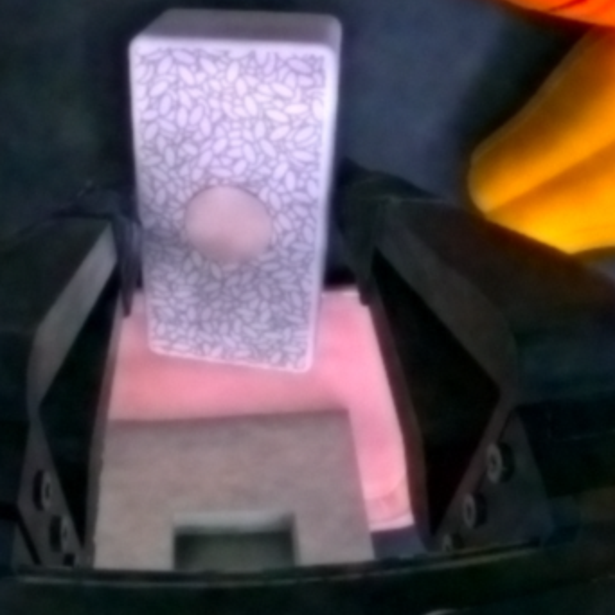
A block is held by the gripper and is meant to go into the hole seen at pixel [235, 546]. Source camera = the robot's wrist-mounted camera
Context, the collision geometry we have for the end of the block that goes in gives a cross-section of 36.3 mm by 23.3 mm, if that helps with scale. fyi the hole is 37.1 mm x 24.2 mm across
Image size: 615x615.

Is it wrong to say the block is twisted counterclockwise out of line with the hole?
Yes
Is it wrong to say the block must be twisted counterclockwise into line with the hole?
No
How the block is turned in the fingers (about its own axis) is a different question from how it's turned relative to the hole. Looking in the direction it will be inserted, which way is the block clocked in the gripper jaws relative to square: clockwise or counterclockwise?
Clockwise
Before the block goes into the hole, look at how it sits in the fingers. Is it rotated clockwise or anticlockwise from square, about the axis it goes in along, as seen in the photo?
It's rotated clockwise from square.
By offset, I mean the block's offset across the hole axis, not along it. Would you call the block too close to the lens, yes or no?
No
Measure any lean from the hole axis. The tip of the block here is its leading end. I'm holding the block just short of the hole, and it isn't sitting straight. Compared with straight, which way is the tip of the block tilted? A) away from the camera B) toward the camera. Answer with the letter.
B
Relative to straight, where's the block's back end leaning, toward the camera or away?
It's leaning away from the camera.
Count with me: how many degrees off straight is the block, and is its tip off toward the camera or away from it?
10 degrees, toward the camera.
